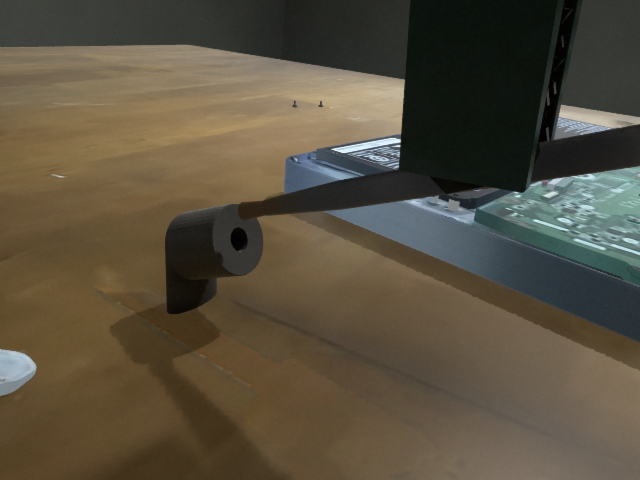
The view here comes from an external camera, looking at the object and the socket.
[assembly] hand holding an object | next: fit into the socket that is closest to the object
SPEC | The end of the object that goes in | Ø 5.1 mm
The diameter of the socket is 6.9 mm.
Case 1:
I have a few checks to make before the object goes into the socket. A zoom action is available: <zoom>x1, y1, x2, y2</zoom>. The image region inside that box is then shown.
<zoom>160, 110, 330, 280</zoom>
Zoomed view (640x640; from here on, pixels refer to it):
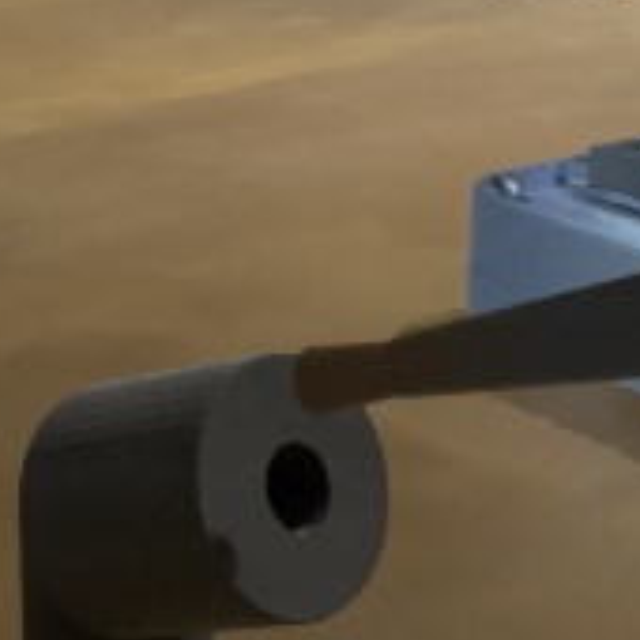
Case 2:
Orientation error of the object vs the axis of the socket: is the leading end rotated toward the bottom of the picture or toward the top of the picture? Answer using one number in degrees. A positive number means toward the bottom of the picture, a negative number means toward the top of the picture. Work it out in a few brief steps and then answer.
Leading end at (317, 381)
20 mm back along its center line: (537, 345)
If it were straight, that would be at (535, 343)
The difference has a component of 1.7 px toward the bottom of the picture
At about 15.0 px/mm, that's 1.7 / 15.0 = 0.1 mm
Its tail end leans asin(0.1 / 20) = 0° that way
Answer: 0
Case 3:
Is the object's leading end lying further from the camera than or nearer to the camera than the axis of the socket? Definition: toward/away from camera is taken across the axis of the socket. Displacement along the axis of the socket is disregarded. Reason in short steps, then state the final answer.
Leading end at (317, 381), socket at (298, 487)
Gap along the axis ≈ 6.4 mm
Pushed straight in, it lands at (255, 392)
Its miss has a component of 27.3 px nearer to the camera
Scale that way ≈ 9.44 px/mm
Offset = 27.3 / 9.44 = 2.9 mm
Answer: nearer
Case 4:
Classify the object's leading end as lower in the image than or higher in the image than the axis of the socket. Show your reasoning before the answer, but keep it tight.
Leading end at (317, 381), socket at (298, 487)
Gap along the axis ≈ 6.4 mm
Pushed straight in, it lands at (255, 392)
Its miss has a component of 99.9 px toward the top of the picture
Scale that way ≈ 13.37 px/mm
Offset = 99.9 / 13.37 = 7.5 mm
Answer: higher
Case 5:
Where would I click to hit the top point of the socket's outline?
(291, 441)
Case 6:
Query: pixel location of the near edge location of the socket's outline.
(265, 493)
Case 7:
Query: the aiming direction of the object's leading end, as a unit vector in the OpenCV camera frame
[-0.81, 0.09, 0.57]
